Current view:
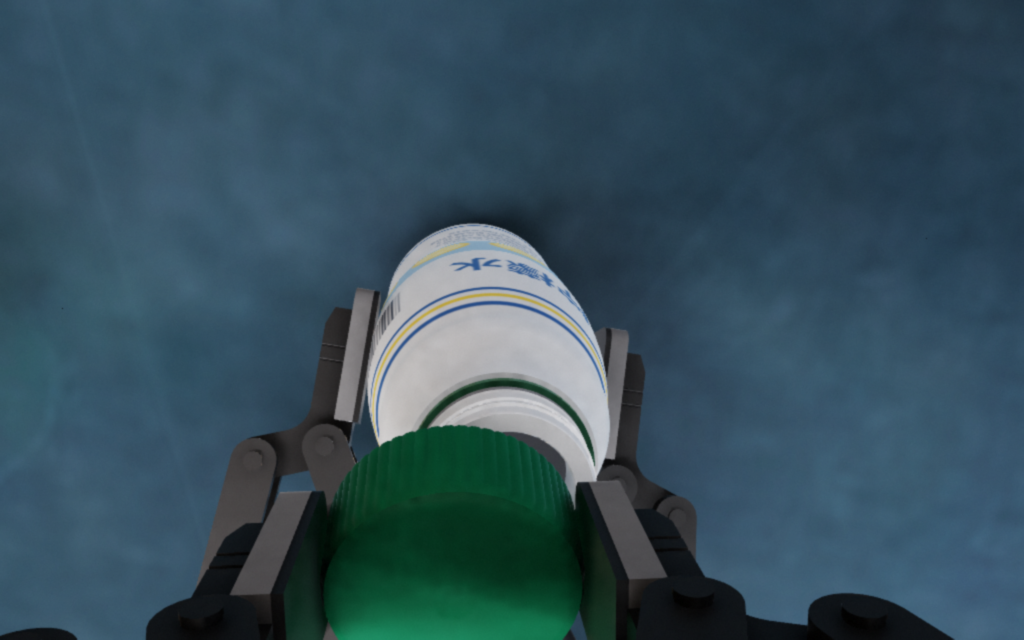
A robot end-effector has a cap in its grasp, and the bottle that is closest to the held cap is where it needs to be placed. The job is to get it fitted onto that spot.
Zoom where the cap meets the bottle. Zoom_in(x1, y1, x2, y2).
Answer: zoom_in(210, 130, 720, 640)
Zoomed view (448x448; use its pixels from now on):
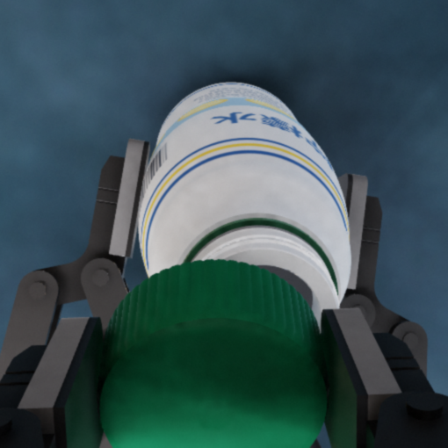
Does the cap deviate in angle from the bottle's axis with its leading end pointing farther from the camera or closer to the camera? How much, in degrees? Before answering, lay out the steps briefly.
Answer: Leading end at (213, 349)
10 mm back along its center line: (214, 384)
If it were straight, that would be at (214, 372)
The difference has a component of 12.9 px farther from the camera
At about 5.05 px/mm, that's 12.9 / 5.05 = 2.6 mm
Its tail end leans asin(2.6 / 10) = 15° that way, so its leading end points closer to the camera
Final answer: closer, 15°
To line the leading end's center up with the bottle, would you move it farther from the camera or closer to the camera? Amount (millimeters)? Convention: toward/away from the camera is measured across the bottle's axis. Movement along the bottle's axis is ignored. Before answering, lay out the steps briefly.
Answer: Leading end at (213, 349), bottle at (261, 323)
Gap along the axis ≈ 15.6 mm
Pushed straight on, it lands at (212, 318)
Its miss has a component of 10.8 px closer to the camera
Scale that way ≈ 4.39 px/mm
Offset = 10.8 / 4.39 = 2.5 mm
Final answer: farther, 2.5 mm
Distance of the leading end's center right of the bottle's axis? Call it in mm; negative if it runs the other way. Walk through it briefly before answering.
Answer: Leading end at (213, 349), bottle at (261, 323)
Gap along the axis ≈ 15.6 mm
Pushed straight on, it lands at (212, 318)
Its miss has a component of 48.0 px left
Scale that way ≈ 4.69 px/mm
Offset = 48.0 / 4.69 = 10.2 mm
Final answer: -10.2
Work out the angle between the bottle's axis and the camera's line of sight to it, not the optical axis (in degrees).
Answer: 23°
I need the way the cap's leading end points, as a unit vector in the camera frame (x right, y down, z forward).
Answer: [-0.07, -0.45, 0.89]
